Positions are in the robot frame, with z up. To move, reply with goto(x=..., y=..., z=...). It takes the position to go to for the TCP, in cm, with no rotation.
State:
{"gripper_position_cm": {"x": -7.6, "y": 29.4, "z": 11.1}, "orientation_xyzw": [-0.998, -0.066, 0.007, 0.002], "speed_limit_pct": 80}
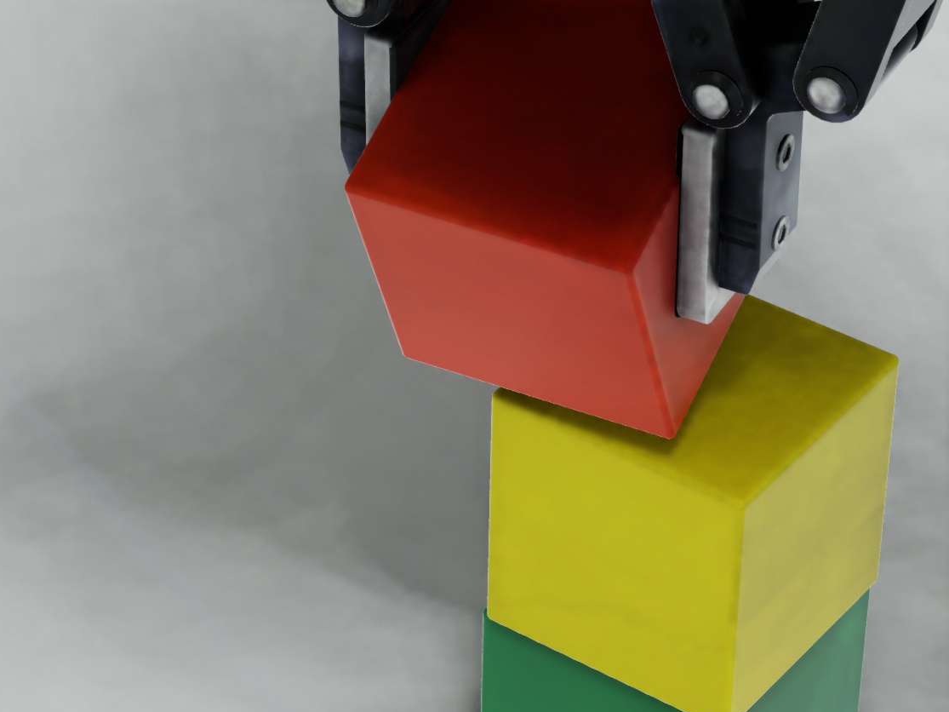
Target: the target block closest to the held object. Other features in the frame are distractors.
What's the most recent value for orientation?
[-0.998, -0.066, 0.007, 0.002]

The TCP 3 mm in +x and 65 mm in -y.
goto(x=-7.3, y=22.9, z=11.1)

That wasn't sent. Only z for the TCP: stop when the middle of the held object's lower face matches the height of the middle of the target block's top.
goto(x=-7.6, y=29.4, z=9.6)
